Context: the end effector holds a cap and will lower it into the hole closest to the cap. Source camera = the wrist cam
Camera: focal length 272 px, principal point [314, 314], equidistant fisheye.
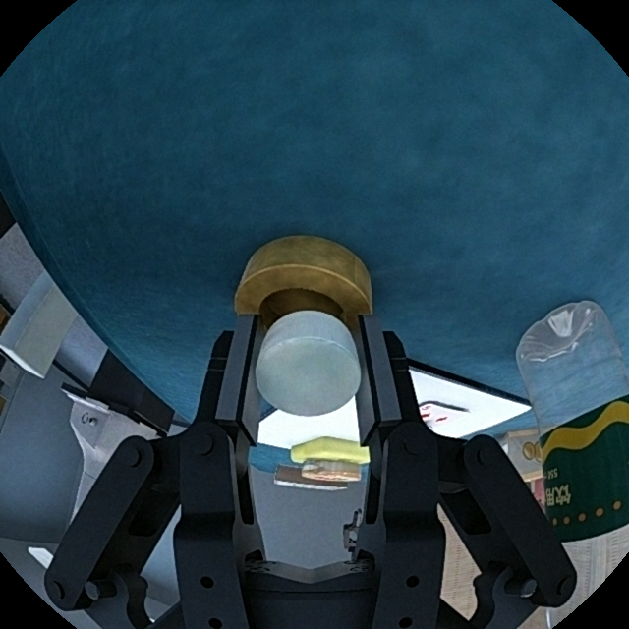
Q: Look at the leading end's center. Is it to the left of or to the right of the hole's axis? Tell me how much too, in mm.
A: 4.0 mm right
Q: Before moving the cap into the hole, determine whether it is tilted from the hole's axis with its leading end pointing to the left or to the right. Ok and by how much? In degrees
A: 3° left
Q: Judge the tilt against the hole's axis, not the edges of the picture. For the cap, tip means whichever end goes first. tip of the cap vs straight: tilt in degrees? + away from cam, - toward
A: +25°
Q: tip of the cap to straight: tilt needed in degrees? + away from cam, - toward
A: -25°
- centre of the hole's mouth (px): [301, 319]
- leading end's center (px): [308, 350]
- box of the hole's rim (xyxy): [258, 288, 346, 343]
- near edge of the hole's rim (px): [305, 288]
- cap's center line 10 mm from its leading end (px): [308, 368]
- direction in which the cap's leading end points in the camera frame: [-0.01, -0.45, 0.89]
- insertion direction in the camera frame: [0.10, -0.77, 0.63]
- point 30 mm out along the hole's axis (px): [289, 395]
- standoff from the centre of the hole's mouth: 13.1 mm
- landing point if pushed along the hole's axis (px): [312, 320]
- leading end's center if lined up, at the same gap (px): [297, 349]
